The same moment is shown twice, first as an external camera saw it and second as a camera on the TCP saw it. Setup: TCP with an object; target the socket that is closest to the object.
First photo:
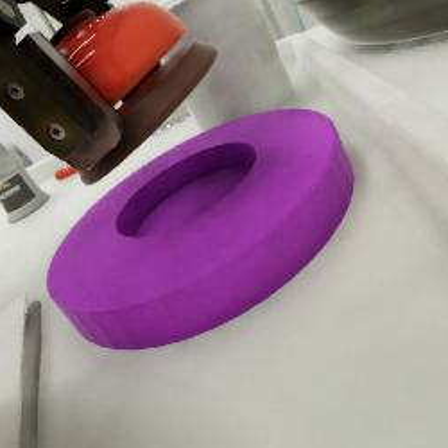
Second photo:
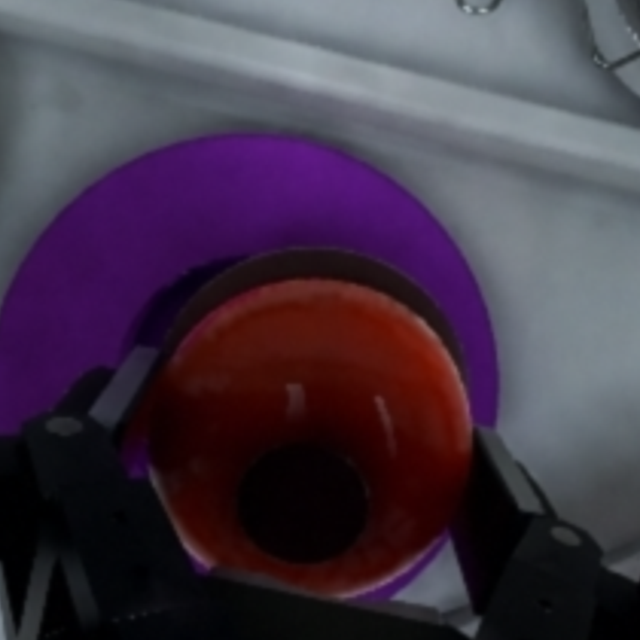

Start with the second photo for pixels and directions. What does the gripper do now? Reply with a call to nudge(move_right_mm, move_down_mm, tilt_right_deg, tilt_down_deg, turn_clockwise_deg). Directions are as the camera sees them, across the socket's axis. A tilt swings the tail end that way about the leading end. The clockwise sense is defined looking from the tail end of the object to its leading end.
nudge(-19.7, 4.8, 1, -16, 0)
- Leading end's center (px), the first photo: (152, 117)
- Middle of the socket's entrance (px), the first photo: (184, 184)
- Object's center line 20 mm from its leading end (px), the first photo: (114, 80)
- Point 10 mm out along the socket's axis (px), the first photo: (173, 167)
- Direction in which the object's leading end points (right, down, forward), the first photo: [0.69, 0.68, 0.25]
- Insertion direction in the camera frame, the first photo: [0.47, 0.84, 0.28]
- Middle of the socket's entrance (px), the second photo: (246, 386)
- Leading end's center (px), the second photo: (314, 395)
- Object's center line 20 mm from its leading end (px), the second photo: (310, 441)
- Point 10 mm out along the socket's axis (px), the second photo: (242, 393)
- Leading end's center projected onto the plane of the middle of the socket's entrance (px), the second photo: (317, 368)
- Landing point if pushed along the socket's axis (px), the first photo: (198, 196)
